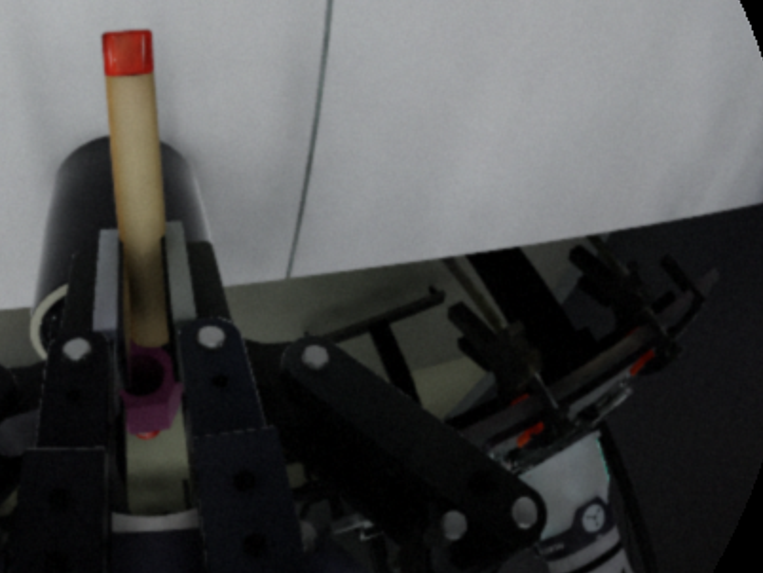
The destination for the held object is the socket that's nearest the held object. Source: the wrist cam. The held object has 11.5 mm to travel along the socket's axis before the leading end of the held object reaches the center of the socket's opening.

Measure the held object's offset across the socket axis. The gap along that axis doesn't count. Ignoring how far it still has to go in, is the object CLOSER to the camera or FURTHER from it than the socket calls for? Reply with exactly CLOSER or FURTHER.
FURTHER
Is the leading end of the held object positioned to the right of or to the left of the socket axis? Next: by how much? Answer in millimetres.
right, 5.3 mm
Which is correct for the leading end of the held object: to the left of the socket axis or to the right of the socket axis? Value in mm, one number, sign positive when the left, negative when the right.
-5.3
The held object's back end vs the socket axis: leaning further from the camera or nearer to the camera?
further
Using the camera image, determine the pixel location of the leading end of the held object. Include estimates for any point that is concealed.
(151, 332)
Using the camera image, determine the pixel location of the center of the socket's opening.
(140, 374)
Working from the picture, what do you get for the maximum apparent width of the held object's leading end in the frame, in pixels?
44 px
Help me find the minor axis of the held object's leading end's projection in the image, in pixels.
29 px
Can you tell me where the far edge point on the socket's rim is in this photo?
(137, 354)
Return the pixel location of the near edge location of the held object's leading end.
(154, 347)
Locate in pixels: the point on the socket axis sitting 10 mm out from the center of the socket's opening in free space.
(137, 357)
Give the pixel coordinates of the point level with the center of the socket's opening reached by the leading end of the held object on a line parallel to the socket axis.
(154, 352)
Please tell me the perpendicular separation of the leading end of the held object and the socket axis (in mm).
9.1 mm
